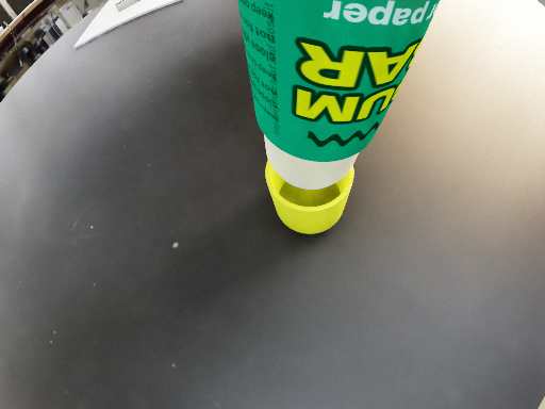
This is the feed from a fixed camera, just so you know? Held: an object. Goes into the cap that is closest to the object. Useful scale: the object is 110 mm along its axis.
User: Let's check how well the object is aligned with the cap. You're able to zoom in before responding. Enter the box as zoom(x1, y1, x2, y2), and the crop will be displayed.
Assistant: zoom(180, 0, 500, 320)
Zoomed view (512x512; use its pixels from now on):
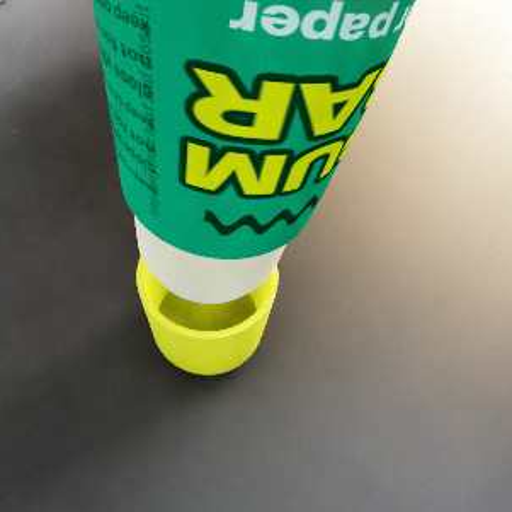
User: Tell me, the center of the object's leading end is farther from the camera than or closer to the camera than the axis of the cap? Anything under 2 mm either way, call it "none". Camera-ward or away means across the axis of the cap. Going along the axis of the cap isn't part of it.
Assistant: none
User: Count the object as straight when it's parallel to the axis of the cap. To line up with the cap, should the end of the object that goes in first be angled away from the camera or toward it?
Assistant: toward
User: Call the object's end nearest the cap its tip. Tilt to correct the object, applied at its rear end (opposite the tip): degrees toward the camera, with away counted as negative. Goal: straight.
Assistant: -4.5°
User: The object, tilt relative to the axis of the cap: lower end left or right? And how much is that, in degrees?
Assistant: 5.3° left
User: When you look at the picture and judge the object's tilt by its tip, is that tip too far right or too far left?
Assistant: The tip is too far left.
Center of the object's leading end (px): (207, 246)
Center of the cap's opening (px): (207, 271)
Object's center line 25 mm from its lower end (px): (221, 165)
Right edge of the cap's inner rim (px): (271, 271)
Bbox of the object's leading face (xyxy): [144, 195, 268, 305]
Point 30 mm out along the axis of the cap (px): (205, 175)
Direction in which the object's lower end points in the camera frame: [0.04, 0.30, 0.95]
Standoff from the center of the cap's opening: 8.6 mm
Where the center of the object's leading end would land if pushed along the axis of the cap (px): (207, 268)
